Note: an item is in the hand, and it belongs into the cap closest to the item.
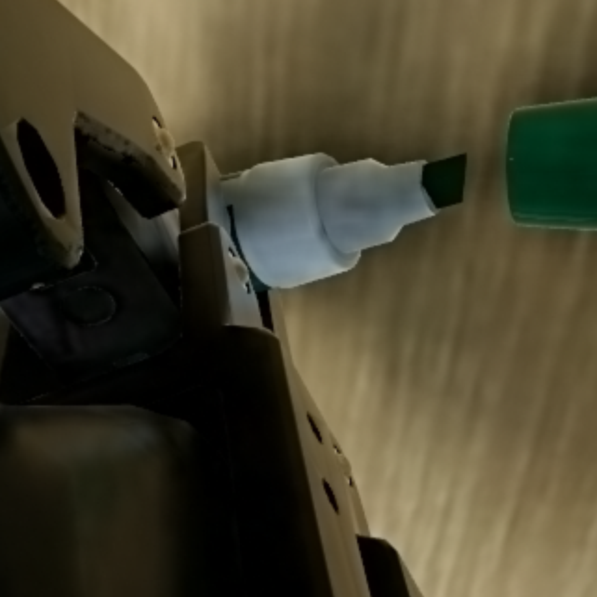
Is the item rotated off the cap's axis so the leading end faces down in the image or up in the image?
up

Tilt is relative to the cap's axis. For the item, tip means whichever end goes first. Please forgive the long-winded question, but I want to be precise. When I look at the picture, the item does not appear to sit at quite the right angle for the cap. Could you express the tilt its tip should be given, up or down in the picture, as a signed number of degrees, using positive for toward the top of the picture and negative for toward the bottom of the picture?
-14°

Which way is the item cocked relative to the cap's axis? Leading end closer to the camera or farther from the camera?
closer

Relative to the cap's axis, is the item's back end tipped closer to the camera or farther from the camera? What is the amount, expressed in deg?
farther, 5°

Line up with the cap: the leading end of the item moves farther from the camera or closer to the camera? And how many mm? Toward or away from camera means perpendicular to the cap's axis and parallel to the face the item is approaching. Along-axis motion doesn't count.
farther, 8.6 mm

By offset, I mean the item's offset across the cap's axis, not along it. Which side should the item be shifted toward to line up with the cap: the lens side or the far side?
the far side
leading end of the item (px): [470, 169]
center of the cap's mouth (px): [515, 166]
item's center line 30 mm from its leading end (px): [261, 223]
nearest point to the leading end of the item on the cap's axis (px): [482, 167]
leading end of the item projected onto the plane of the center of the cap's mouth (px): [504, 169]
